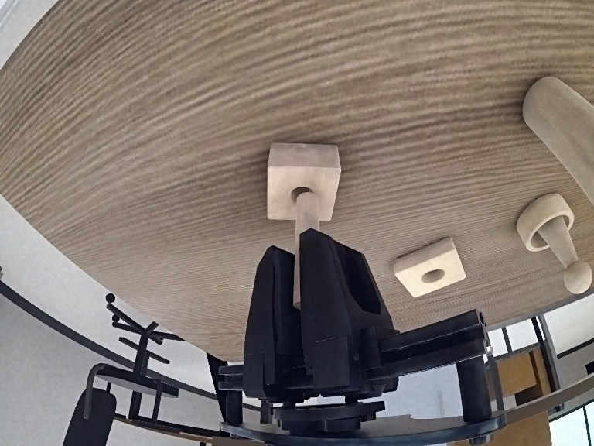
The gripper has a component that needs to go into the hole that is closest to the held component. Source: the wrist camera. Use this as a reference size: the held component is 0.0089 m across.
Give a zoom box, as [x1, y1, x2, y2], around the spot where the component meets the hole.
[240, 180, 340, 280]
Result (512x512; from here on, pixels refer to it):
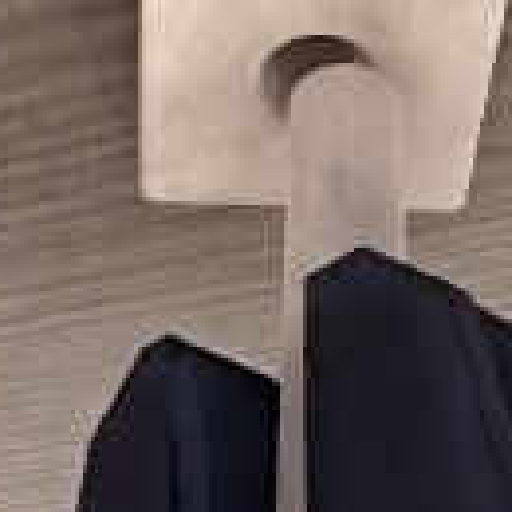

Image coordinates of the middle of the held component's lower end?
[345, 96]

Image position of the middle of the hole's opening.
[319, 84]

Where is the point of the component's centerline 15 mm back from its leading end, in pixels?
[345, 246]

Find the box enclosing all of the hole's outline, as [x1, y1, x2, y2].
[259, 39, 379, 126]

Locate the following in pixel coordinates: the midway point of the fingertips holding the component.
[349, 357]

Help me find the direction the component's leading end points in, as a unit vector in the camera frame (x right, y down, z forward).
[0.03, -0.79, 0.61]

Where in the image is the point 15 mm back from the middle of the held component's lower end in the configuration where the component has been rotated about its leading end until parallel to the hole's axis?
[348, 236]

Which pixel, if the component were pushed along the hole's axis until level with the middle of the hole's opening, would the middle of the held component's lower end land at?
[345, 83]

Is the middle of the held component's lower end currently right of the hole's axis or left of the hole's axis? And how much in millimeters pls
Right, 2 mm

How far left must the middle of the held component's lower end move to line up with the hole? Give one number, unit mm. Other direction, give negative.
2

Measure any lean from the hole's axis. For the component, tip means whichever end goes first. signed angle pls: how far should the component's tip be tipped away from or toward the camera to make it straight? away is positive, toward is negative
+4°
